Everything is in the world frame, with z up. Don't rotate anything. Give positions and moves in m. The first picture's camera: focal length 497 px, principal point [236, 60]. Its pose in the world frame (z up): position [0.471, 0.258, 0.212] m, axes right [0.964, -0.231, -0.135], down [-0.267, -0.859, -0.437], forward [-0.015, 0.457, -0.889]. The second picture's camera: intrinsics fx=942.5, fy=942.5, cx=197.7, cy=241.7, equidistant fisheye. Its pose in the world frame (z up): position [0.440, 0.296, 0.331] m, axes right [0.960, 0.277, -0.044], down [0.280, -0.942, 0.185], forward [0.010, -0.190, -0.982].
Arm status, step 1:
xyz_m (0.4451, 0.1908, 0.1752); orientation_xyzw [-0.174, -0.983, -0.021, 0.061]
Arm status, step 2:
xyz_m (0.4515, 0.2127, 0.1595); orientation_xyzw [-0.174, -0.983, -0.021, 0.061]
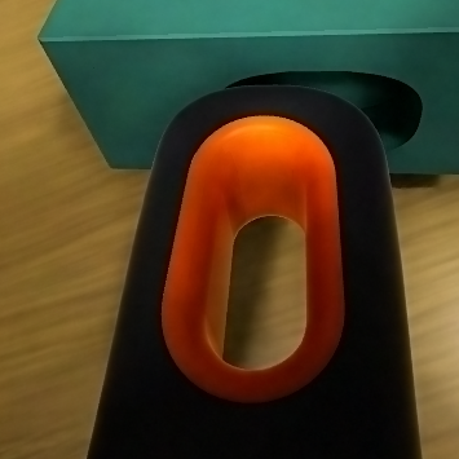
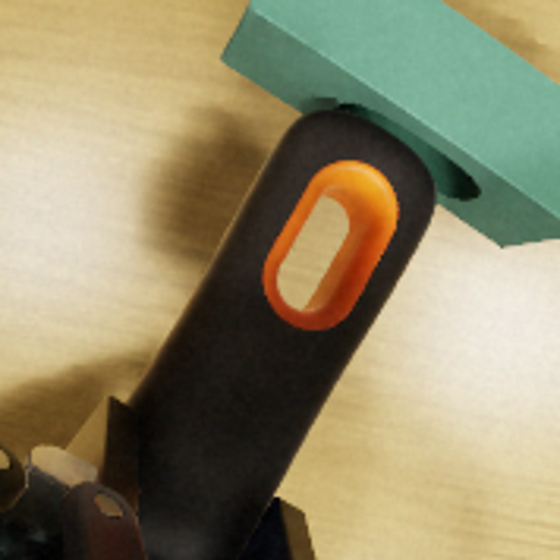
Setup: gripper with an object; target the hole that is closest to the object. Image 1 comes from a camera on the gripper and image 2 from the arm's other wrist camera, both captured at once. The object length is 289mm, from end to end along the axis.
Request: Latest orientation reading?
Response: [-0.174, -0.983, -0.021, 0.061]
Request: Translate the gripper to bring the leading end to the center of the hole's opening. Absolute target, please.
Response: (0.4588, 0.2108, 0.1542)
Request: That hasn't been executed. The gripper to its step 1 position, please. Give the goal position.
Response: (0.4451, 0.1908, 0.1752)
